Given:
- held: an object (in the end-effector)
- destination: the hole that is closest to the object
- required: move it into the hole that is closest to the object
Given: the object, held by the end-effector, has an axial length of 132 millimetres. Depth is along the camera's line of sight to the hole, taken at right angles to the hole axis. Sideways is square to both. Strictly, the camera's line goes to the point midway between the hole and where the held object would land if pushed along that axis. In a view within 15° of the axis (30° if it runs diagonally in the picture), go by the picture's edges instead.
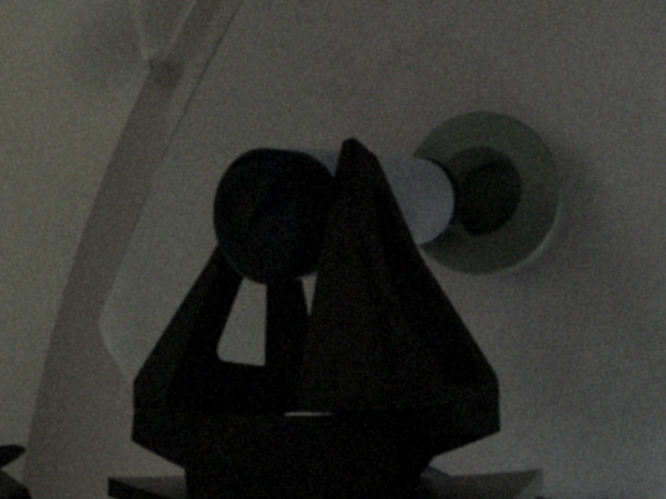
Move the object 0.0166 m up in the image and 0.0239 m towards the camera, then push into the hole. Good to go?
Not yet. Tilt the object's back end 9° up in the image and 6° away from the camera, pivoting on its leading end. Then make that move, and slide it straight in.
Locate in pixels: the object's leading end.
(420, 200)
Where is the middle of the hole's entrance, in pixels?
(477, 190)
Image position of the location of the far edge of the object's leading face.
(384, 183)
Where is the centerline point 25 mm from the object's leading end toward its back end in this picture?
(401, 202)
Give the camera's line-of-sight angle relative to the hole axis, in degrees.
17
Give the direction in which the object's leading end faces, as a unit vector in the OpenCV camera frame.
[0.53, -0.04, 0.85]
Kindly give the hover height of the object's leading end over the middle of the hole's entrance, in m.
0.0045
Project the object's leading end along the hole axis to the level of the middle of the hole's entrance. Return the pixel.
(423, 201)
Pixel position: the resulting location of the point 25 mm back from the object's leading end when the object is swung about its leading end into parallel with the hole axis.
(400, 192)
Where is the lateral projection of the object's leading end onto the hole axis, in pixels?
(474, 189)
